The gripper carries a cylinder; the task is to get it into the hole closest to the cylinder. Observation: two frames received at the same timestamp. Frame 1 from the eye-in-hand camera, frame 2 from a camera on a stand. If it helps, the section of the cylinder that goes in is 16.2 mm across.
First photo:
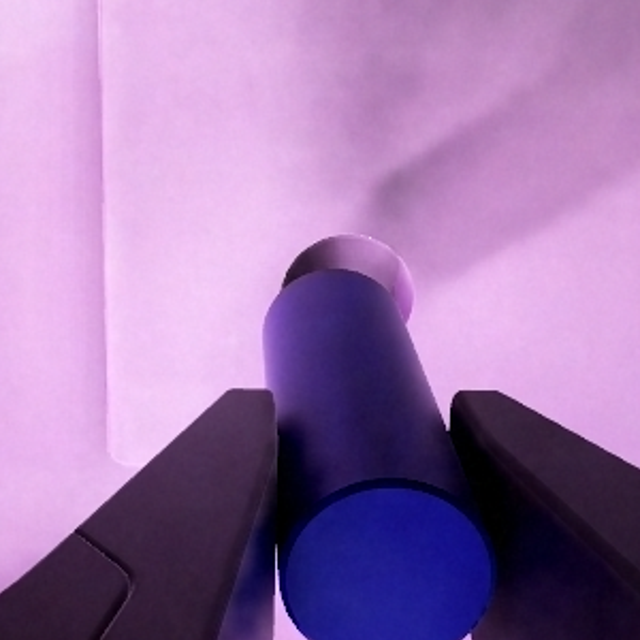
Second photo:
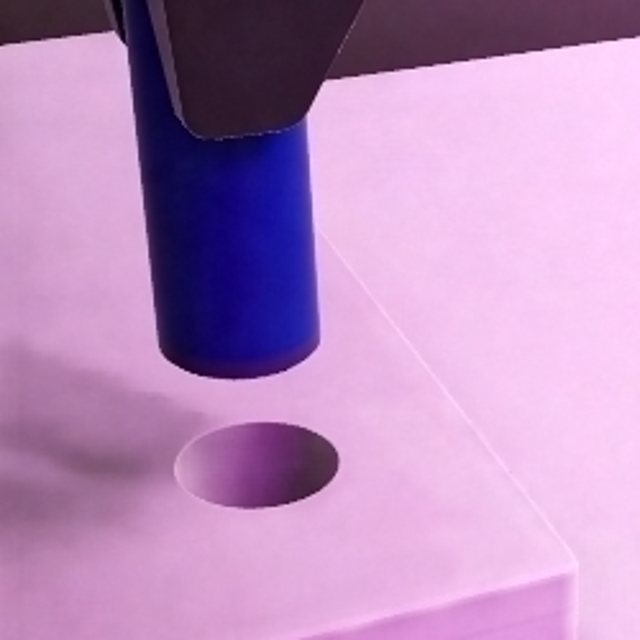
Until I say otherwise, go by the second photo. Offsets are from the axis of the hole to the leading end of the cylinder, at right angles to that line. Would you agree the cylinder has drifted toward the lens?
Yes
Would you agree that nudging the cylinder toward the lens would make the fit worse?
Yes
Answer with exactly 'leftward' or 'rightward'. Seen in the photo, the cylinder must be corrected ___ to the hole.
rightward
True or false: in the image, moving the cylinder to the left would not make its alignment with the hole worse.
False
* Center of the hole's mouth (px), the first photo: (347, 298)
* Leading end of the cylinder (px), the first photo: (333, 334)
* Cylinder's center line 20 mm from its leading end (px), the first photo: (348, 411)
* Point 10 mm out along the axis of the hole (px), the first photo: (354, 327)
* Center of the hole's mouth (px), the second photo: (257, 463)
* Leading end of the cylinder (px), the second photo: (240, 341)
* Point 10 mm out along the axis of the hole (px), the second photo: (252, 382)
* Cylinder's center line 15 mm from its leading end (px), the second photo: (230, 208)
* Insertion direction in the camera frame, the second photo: [-0.08, 0.83, 0.55]
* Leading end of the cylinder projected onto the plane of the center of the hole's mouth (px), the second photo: (249, 481)
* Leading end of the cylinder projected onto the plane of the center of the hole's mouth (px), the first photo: (323, 284)
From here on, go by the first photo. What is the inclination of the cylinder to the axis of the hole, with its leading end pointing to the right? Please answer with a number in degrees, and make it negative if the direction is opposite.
0
